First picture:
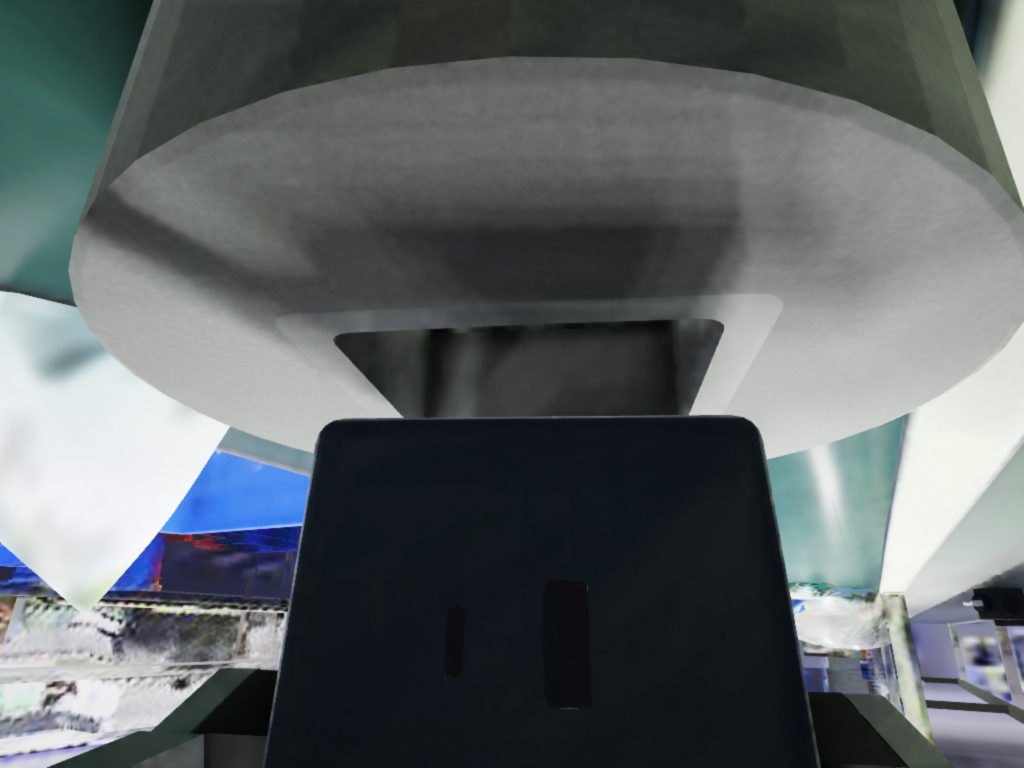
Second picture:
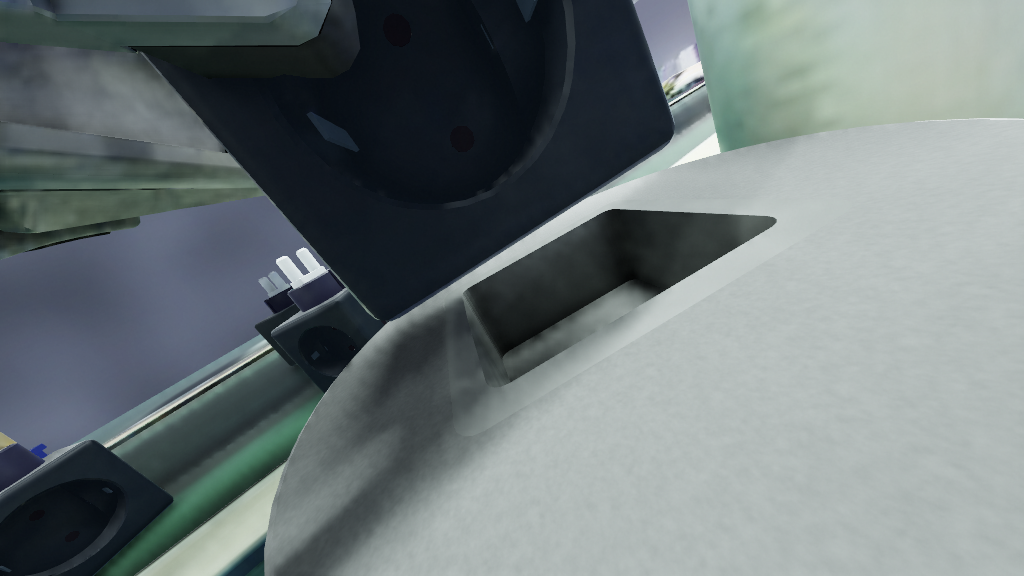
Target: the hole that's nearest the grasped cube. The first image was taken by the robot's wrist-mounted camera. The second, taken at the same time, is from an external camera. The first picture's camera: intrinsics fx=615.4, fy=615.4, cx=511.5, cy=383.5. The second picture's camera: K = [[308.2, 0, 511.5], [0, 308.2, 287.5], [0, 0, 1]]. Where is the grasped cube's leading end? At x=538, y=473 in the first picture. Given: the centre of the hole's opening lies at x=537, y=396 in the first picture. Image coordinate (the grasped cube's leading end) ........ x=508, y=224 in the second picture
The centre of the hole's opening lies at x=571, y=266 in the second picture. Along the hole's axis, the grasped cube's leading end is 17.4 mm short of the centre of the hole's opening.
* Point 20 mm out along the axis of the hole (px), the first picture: x=536, y=499
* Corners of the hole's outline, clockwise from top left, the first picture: x=324, y=332, x=729, y=316, x=679, y=438, x=426, y=442
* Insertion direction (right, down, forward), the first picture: [0.02, -0.93, 0.37]
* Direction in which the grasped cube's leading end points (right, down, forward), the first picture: [0.01, -0.90, 0.44]
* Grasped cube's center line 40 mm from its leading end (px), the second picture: x=404, y=51
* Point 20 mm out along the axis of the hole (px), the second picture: x=539, y=195
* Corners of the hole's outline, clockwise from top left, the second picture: x=460, y=292, x=609, y=208, x=788, y=216, x=487, y=396
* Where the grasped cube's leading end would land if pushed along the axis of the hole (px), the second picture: x=538, y=283
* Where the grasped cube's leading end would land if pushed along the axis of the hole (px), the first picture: x=539, y=377
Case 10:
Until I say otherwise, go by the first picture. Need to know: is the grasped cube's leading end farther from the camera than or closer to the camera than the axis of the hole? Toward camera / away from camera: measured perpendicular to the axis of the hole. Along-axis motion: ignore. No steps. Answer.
Closer
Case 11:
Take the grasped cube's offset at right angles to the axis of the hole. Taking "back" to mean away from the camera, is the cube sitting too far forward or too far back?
too far forward
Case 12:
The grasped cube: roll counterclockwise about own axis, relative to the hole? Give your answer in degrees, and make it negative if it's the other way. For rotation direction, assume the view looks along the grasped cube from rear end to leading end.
-4
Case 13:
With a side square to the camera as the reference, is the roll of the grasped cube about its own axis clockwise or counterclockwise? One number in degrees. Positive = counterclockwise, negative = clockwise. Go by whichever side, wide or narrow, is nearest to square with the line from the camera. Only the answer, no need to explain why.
+1
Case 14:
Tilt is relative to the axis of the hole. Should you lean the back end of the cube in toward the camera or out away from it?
away
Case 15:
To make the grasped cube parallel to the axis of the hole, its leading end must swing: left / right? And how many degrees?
Right, 1 deg
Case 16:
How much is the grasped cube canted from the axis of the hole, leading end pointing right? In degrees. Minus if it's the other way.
-1
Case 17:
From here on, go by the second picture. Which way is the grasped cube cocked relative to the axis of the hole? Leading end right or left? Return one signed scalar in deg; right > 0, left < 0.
+5
